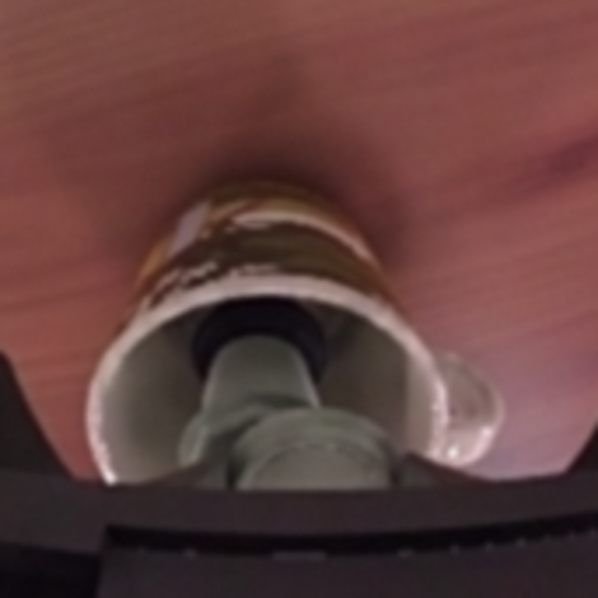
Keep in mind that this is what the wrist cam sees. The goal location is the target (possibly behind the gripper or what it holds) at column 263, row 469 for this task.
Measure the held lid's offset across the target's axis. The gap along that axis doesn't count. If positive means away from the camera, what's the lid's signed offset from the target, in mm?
-2 mm

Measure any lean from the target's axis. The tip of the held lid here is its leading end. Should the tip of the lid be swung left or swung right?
It should be swung left.

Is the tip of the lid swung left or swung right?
It's swung right.

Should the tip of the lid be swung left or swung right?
It should be swung left.

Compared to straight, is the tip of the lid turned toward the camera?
No

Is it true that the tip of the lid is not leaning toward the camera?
Yes

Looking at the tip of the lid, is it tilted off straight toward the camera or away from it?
Away

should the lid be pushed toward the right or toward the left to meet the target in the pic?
toward the left

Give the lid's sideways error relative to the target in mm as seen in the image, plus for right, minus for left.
+10 mm

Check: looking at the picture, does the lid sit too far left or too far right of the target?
Too far right
